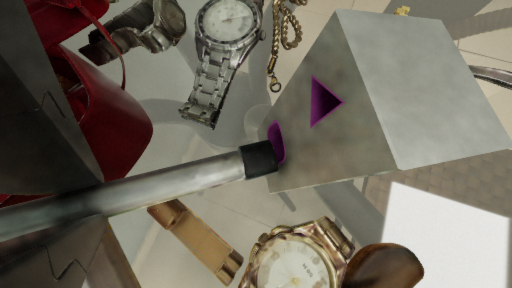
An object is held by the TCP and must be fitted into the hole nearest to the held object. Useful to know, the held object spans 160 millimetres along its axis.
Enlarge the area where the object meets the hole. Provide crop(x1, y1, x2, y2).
crop(140, 60, 320, 240)
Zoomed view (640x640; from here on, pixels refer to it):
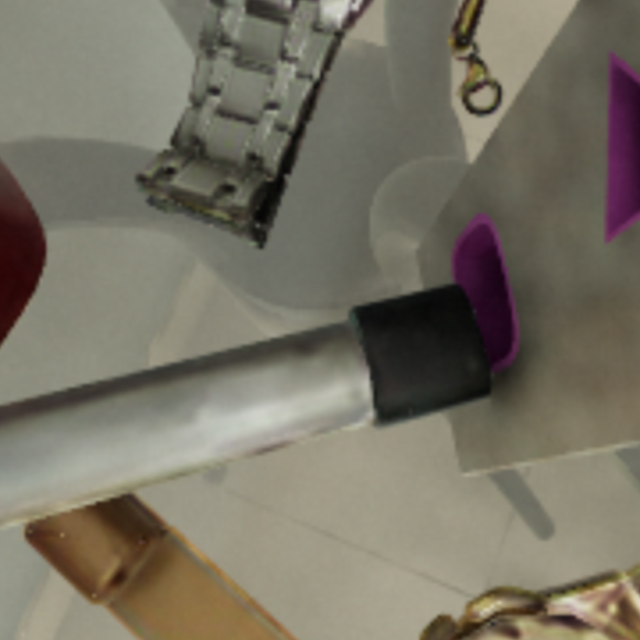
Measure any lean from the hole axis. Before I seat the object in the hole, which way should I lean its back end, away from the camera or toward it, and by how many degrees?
Toward the camera, by 3 degrees.
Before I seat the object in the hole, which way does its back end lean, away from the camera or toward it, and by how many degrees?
Away from the camera, by 3 degrees.
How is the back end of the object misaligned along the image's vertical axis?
Tilted down
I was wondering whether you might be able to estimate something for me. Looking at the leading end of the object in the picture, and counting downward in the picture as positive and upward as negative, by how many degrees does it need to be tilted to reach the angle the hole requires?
+7°
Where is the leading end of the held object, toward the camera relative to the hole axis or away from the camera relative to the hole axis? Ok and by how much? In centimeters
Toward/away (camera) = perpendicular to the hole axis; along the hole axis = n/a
0.39 cm away
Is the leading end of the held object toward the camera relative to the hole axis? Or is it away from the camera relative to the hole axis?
away
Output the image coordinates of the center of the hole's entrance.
[481, 297]
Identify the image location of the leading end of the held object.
[472, 341]
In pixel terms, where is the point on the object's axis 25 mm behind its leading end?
[272, 394]
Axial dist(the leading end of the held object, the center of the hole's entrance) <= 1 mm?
yes
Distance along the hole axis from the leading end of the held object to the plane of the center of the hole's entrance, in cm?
0.05 cm
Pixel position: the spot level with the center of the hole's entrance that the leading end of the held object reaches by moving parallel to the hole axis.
[475, 341]
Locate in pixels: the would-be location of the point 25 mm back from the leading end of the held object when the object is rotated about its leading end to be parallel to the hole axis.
[268, 370]
